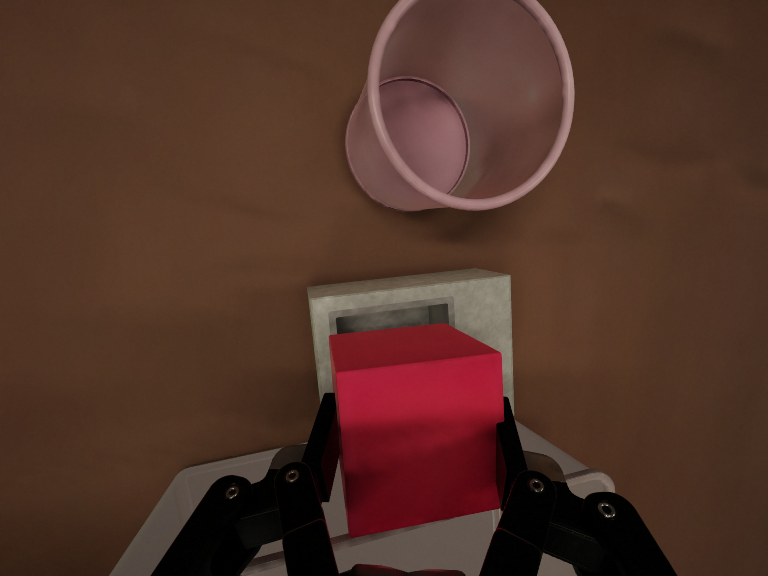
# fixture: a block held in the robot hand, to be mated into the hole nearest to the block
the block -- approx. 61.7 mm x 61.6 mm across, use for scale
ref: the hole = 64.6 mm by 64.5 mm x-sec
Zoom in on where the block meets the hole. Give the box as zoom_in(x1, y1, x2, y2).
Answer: zoom_in(200, 260, 490, 550)
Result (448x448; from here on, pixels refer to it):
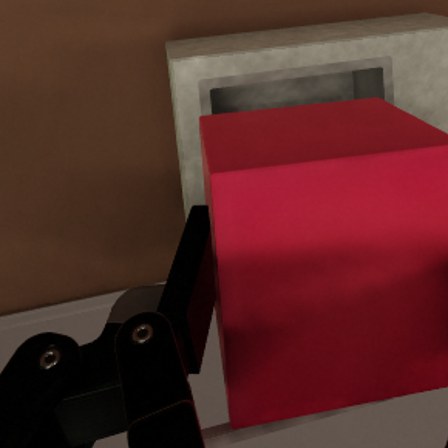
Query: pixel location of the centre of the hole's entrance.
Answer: [305, 163]
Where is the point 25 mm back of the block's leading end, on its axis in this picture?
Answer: [314, 224]
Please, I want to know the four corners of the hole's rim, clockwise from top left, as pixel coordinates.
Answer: [209, 89], [383, 66], [391, 229], [227, 261]
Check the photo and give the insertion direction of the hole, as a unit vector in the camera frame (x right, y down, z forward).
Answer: [-0.23, -0.14, 0.96]
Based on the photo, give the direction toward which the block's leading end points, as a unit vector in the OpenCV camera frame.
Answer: [-0.18, -0.09, 0.98]
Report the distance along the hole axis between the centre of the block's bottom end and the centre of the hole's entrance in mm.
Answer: 17 mm
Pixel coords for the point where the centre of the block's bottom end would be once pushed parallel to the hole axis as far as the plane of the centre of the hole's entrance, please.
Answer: [285, 177]
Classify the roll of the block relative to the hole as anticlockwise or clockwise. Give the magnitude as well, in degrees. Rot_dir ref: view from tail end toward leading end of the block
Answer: 1° clockwise
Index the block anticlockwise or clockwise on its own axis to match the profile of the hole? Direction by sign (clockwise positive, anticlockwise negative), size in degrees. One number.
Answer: -1
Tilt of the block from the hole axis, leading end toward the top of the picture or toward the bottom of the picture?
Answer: down
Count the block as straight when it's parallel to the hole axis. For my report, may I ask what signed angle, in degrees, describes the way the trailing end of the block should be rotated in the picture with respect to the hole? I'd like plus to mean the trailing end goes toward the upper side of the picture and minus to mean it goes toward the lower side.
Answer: -3°
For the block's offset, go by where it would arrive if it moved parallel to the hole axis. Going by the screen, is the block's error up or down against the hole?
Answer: The error is down on the screen.
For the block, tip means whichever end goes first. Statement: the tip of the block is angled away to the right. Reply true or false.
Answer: true
